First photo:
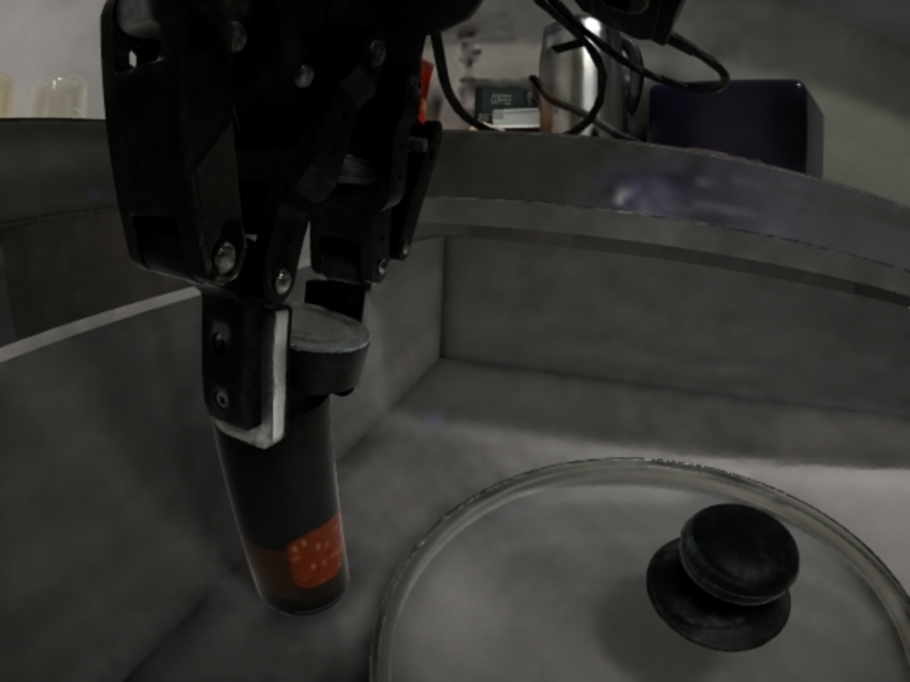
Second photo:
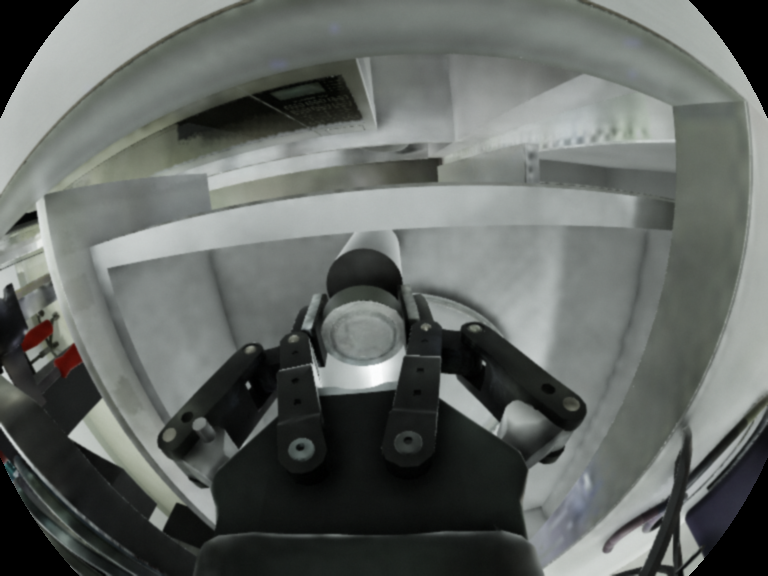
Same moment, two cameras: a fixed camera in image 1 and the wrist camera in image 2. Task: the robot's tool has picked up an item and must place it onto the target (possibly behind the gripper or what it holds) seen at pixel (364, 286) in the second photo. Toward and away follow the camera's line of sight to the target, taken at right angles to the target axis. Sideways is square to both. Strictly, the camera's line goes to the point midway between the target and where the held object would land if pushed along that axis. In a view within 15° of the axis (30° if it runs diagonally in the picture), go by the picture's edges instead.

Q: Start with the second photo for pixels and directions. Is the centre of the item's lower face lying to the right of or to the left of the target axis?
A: Right
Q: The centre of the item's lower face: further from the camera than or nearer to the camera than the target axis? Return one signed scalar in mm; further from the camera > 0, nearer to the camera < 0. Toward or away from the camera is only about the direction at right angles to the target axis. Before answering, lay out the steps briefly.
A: The second photo: leading end at (363, 319), target at (364, 286)
The first photo: leading end at (296, 362), target at (268, 392)
Let g be the gap along the axis, d the offset away from the second photo's camera, and s the offset to the right in the second photo
s ≈ 3.1 mm
In the second photo it looks 16.3 mm out along the axis: 0.37 g + 0.93 d - 0.03 s = 16.3
In the first photo it looks 7.9 mm out along the axis: 0.92 g - 0.34 d + 0.21 s = 7.9
Solving: g = 12.5 mm, d = 12.6 mm
=> 12.6
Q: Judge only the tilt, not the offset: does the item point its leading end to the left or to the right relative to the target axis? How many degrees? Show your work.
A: Leading end at (363, 319)
10 mm back along its center line: (363, 333)
If it were straight, that would be at (361, 329)
The difference has a component of 3.1 px to the right
At about 2.14 px/mm, that's 3.1 / 2.14 = 1.4 mm
Its back end leans asin(1.4 / 10) = 8° that way, so its leading end points to the left
=> 8° left
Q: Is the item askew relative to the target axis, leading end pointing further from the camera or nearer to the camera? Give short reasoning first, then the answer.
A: Leading end at (363, 319)
10 mm back along its center line: (363, 333)
If it were straight, that would be at (361, 329)
The difference has a component of 3.2 px further from the camera
At about 1.84 px/mm, that's 3.2 / 1.84 = 1.7 mm
Its back end leans asin(1.7 / 10) = 10° that way, so its leading end points nearer to the camera
=> Nearer
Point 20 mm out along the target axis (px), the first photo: (262, 332)
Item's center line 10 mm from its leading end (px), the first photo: (301, 330)
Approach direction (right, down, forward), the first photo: [-0.05, 0.95, 0.30]
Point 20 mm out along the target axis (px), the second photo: (360, 301)
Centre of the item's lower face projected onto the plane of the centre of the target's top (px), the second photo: (365, 308)
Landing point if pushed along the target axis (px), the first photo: (299, 401)
